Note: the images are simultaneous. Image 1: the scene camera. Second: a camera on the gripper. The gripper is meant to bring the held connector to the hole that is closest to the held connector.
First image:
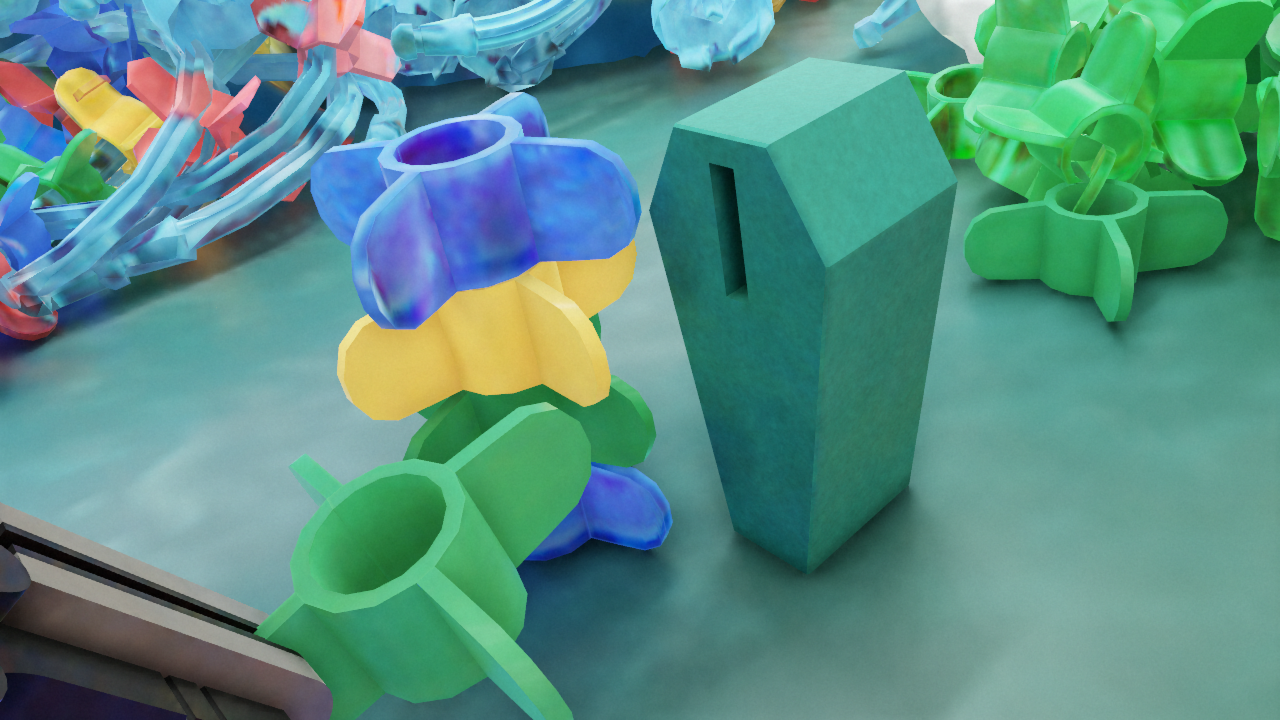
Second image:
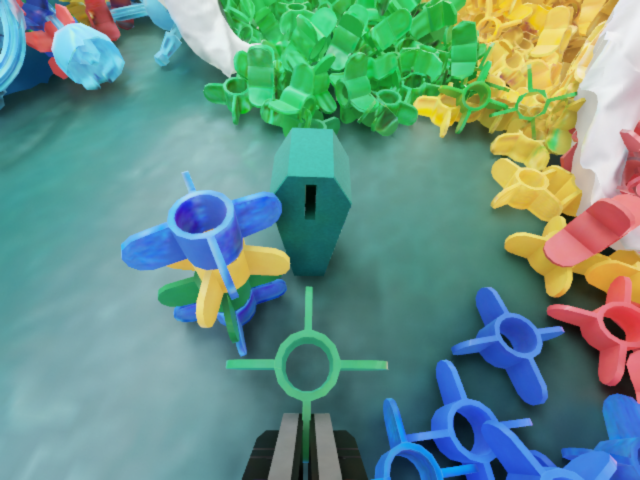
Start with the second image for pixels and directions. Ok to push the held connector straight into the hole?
No. Tilt the held connector's rear end 10° toward the viewer, pivoting on its leading end. Move the held connector 14.1 mm toward the viewer. Then slide it straight in.
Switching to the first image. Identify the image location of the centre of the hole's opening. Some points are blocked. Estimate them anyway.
(729, 236)
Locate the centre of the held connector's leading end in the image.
(579, 430)
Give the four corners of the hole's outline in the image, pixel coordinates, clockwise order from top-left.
(708, 162), (733, 168), (749, 305), (726, 296)
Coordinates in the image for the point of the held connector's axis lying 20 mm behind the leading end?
(465, 533)
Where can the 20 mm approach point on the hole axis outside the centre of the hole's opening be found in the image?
(625, 298)
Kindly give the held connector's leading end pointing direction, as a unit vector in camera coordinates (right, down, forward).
[0.69, -0.61, 0.39]
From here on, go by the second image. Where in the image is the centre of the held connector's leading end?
(309, 288)
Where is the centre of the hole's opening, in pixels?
(310, 203)
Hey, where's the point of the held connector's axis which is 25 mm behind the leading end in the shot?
(307, 355)
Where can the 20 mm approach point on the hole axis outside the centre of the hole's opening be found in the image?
(308, 242)
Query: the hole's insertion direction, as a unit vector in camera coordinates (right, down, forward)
[0.01, -0.82, 0.58]
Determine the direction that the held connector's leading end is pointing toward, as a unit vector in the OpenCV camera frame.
[0.00, -0.91, 0.42]
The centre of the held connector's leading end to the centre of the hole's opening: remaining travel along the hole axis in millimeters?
32.0 mm
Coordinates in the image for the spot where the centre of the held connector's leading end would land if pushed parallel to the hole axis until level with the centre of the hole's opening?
(311, 224)
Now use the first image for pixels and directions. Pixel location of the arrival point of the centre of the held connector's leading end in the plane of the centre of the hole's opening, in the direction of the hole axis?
(743, 320)
